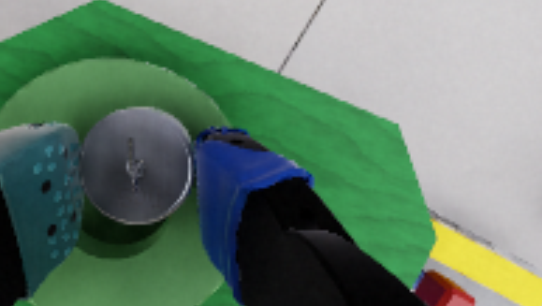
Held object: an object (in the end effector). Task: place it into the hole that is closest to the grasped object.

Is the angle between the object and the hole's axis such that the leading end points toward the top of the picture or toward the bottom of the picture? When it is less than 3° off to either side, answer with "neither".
neither

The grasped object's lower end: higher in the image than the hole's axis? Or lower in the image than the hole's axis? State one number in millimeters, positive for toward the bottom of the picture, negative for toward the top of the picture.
-11

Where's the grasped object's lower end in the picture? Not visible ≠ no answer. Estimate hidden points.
x=143, y=159

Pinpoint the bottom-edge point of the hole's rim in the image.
x=113, y=259

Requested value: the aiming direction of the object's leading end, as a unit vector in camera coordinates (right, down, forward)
[0.03, -0.17, 0.98]

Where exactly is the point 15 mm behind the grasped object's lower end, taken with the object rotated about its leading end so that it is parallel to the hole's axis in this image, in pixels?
x=136, y=170

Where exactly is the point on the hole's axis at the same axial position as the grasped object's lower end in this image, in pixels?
x=110, y=204

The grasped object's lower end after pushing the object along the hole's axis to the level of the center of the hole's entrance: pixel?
x=143, y=158
